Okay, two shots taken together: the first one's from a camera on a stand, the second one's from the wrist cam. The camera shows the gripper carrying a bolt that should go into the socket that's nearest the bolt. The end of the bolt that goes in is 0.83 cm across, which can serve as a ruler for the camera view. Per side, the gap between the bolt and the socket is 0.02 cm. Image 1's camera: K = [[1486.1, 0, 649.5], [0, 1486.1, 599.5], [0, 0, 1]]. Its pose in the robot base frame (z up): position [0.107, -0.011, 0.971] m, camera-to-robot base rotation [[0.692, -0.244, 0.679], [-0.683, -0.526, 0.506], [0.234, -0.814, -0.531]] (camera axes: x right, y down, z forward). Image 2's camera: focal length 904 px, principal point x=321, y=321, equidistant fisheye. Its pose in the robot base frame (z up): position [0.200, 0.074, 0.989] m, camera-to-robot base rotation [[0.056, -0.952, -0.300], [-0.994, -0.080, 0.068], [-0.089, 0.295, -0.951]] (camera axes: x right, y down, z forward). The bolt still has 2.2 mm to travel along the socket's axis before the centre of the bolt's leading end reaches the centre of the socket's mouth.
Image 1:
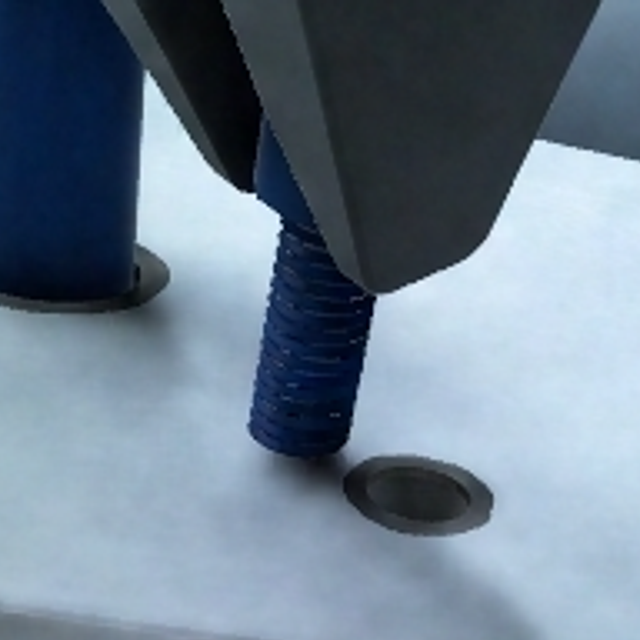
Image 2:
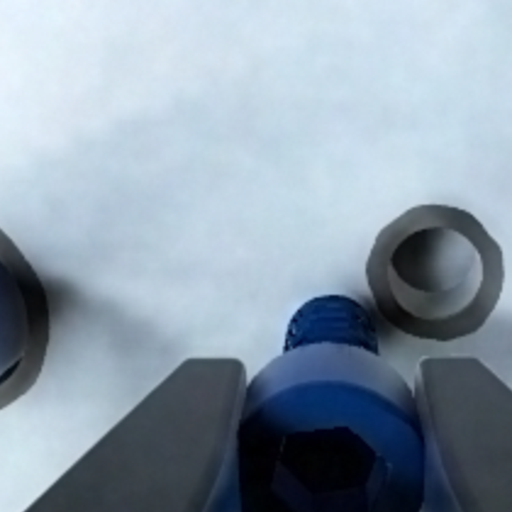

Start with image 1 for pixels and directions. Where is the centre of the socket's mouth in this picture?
x=419, y=493

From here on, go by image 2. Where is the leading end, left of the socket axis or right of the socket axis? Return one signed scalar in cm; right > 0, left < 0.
-0.91

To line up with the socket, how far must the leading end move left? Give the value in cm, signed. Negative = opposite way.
-0.91

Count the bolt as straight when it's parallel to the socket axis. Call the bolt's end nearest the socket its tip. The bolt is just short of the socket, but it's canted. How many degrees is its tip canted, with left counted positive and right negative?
+4°

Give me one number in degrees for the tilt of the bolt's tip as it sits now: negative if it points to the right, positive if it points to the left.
+4°

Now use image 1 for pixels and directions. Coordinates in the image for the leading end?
x=298, y=431

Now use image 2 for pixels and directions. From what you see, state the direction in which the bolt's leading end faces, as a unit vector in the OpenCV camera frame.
[0.01, -0.30, 0.95]

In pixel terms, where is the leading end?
x=331, y=336

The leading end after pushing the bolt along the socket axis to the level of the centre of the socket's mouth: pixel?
x=333, y=329

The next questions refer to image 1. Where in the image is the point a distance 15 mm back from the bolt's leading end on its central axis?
x=328, y=269

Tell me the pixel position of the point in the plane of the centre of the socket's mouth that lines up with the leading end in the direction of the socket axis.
x=295, y=454

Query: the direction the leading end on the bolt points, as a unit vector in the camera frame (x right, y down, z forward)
[-0.29, 0.77, 0.57]

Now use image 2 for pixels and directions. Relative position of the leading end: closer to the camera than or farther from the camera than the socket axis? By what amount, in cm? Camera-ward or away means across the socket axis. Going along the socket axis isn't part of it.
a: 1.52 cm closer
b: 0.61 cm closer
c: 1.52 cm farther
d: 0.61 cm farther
d

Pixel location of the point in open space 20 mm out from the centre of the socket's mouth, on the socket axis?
x=444, y=343

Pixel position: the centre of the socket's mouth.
x=435, y=274

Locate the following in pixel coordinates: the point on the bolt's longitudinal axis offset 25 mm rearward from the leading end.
x=330, y=454

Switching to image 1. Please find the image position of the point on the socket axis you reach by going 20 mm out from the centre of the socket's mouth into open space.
x=458, y=270

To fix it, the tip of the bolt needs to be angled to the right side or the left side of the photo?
It needs to be angled to the right side.

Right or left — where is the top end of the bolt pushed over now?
It is pushed over to the right.
